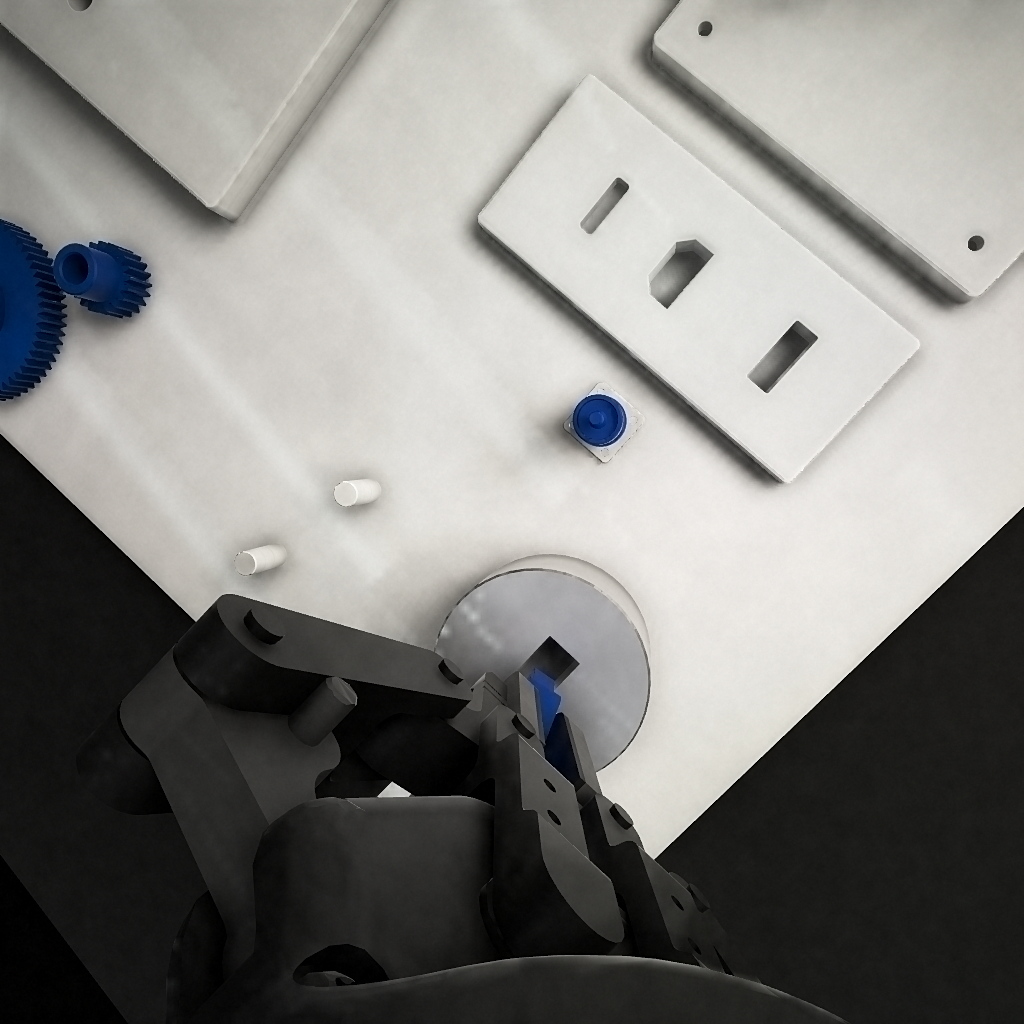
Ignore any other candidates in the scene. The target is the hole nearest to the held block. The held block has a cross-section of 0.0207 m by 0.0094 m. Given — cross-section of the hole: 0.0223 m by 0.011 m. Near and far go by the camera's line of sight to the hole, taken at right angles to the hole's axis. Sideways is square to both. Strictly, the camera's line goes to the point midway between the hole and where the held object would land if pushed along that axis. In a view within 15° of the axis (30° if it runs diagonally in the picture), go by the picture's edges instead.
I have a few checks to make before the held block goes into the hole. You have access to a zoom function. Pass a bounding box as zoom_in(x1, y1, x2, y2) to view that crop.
zoom_in(440, 600, 630, 790)
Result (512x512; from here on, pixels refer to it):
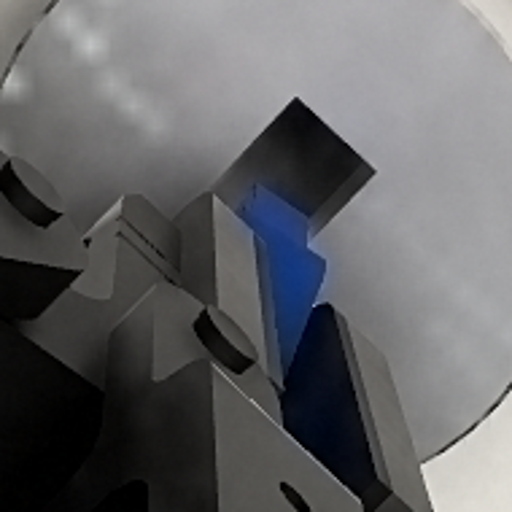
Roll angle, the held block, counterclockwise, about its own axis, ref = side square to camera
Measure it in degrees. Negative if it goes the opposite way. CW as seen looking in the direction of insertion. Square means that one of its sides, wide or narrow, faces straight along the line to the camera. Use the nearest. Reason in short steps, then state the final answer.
Across its leading end, its midline runs from [205, 250] to [259, 287]
Square to the camera, that would run from [200, 262] to [264, 275]
So it's rolled about 24° clockwise
=> -24
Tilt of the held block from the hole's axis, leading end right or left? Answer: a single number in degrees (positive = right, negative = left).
-7
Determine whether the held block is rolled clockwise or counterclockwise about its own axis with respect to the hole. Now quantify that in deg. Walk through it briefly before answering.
Across its leading end, its midline runs from [205, 250] to [259, 287]
Matched to the hole, that would run from [207, 247] to [257, 289]
So it's rolled about 7° counterclockwise
=> 7° counterclockwise
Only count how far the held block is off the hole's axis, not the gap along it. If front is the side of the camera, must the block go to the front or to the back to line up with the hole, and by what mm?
To the front, 5.0 mm.
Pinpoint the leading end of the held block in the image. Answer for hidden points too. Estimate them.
[232, 268]
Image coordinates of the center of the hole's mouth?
[263, 210]
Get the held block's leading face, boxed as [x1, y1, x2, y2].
[155, 182, 310, 353]
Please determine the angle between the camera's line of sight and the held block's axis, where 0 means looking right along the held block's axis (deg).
27
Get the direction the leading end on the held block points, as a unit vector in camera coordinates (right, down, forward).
[0.10, -0.20, 0.97]
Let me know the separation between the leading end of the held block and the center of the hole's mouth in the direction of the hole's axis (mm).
4.9
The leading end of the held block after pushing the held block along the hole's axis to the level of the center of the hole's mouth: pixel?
[240, 252]
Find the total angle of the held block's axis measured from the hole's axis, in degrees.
8
